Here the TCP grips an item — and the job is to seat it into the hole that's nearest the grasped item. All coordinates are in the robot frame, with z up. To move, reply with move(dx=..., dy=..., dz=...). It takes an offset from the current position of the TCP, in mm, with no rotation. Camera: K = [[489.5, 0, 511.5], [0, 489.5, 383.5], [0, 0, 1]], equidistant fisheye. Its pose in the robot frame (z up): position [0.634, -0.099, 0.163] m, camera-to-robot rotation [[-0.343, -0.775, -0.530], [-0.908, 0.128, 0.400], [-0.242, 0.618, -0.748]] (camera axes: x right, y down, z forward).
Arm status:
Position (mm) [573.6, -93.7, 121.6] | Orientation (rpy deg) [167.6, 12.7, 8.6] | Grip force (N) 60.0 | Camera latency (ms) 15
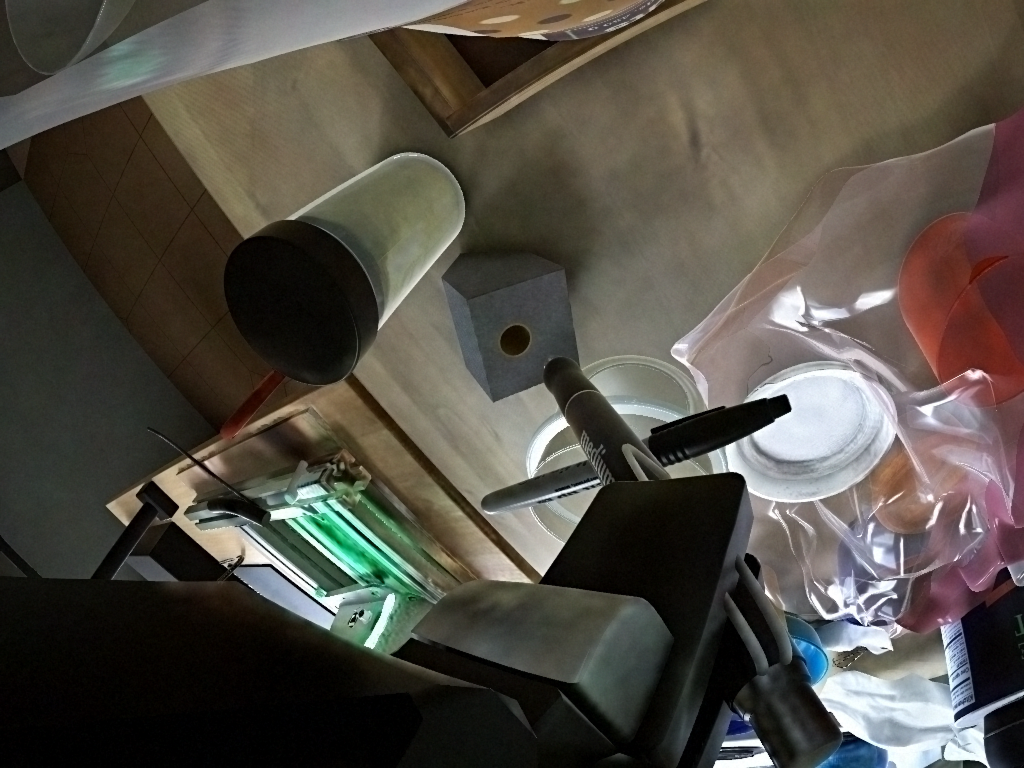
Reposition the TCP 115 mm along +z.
move(dx=0.0, dy=0.0, dz=115.0)
